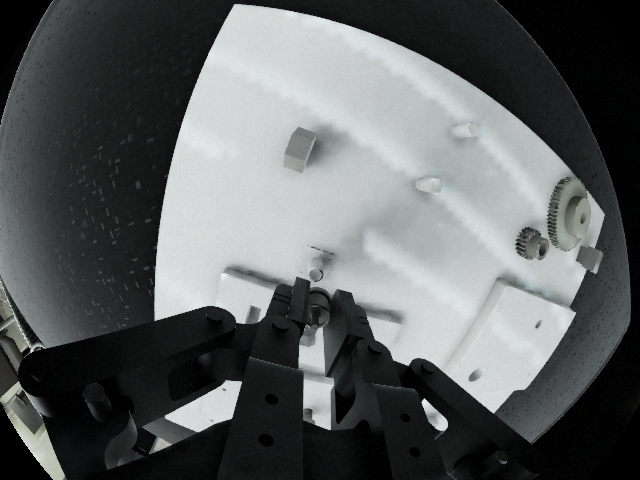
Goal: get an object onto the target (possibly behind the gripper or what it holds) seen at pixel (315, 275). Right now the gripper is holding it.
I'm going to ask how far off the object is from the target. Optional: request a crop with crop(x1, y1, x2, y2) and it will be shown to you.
crop(260, 260, 360, 360)
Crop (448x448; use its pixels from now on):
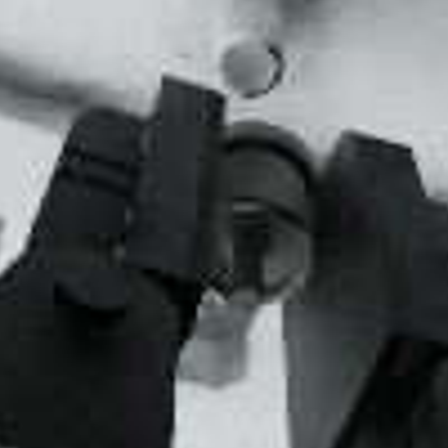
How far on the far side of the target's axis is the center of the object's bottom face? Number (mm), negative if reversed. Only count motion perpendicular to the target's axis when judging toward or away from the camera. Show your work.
Leading end at (251, 176), target at (248, 67)
Gap along the axis ≈ 8.8 mm
Pushed straight on, it lands at (251, 140)
Its miss has a component of 72.8 px away from the camera
Scale that way ≈ 7.76 px/mm
Offset = 72.8 / 7.76 = 9.4 mm
Answer: 9.4
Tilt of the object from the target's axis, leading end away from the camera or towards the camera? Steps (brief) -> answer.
If it were straight, the object would be seen about 29° from end-on
It's seen about 32° from end-on
Its rear end leans 32 - 29 = 3° away from the camera, so its leading end points towards the camera
Answer: towards
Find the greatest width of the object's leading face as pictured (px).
134
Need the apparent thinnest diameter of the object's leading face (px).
112
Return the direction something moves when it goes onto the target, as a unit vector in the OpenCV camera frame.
[-0.02, -0.27, 0.96]
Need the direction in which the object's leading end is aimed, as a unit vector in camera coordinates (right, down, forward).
[0.01, -0.32, 0.95]
